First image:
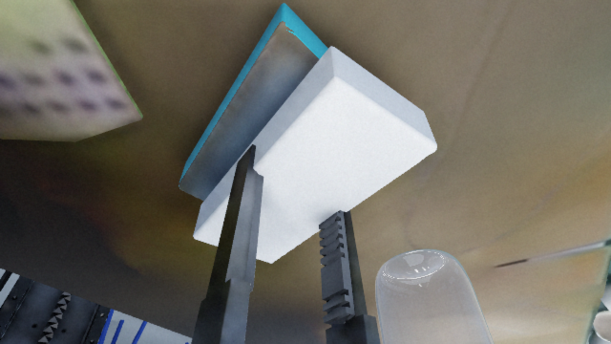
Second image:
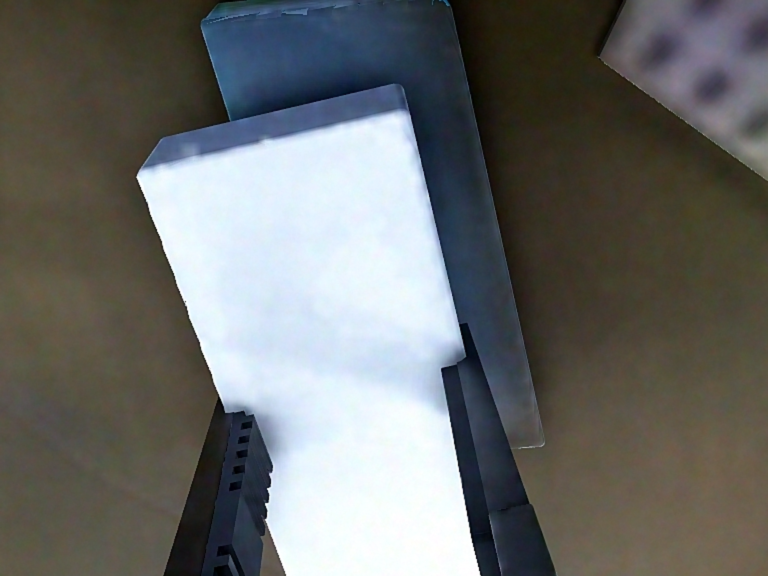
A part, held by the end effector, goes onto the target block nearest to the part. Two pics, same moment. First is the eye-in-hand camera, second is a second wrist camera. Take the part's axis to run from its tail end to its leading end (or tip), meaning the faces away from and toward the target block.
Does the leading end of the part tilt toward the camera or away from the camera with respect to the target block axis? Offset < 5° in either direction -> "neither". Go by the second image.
neither
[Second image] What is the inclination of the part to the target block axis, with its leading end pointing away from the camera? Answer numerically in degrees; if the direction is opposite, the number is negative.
1
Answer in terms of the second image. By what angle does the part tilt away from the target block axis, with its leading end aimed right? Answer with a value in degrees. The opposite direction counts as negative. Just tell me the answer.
0
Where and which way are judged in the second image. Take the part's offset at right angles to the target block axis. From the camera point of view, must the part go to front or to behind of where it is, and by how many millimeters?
To front, 14.7 mm
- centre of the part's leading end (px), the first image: (295, 167)
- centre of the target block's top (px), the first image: (258, 151)
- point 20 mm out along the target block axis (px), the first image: (254, 183)
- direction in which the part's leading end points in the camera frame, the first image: [-0.01, -0.75, 0.67]
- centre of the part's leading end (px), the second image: (350, 360)
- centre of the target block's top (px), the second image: (393, 263)
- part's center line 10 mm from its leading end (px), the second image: (350, 387)
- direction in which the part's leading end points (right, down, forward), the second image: [-0.04, -0.44, 0.90]
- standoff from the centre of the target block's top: 13.0 mm
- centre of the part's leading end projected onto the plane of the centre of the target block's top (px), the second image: (349, 327)
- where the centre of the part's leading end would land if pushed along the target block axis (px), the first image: (295, 146)
